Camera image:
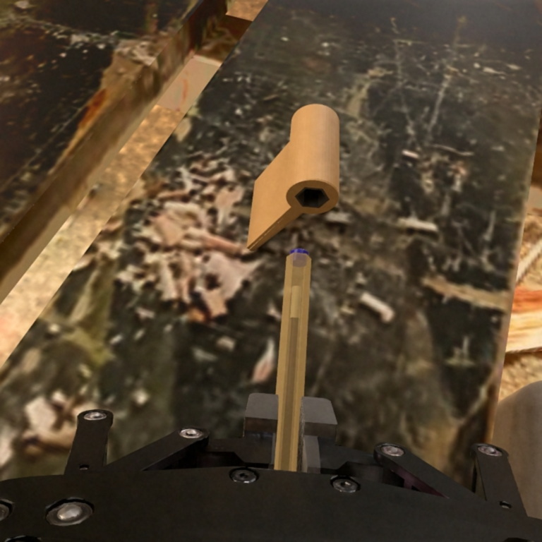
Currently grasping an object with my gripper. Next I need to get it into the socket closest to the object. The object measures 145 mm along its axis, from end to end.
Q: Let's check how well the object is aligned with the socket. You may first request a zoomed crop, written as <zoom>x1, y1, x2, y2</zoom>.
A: <zoom>230, 180, 420, 370</zoom>
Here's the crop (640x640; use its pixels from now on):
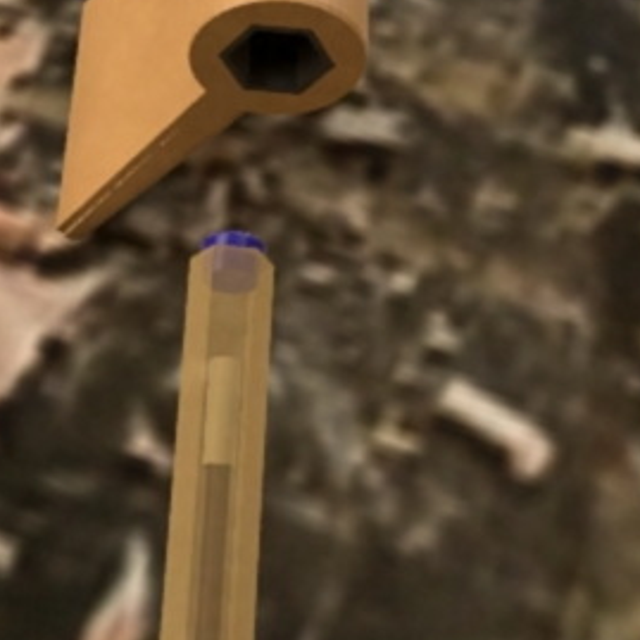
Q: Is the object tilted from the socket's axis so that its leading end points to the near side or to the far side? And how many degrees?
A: 6.5 degrees to the near side
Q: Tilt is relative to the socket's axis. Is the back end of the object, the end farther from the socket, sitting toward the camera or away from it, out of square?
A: Away from it
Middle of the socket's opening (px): [276, 60]
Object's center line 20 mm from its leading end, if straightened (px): [223, 436]
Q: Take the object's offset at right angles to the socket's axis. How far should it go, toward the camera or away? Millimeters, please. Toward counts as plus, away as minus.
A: +4.3 mm
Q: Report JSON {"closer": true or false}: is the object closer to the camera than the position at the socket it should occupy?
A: {"closer": false}
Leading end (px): [233, 243]
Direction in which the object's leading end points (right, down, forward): [0.09, -0.91, 0.41]
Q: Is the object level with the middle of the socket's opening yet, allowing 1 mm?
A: No
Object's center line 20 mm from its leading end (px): [219, 445]
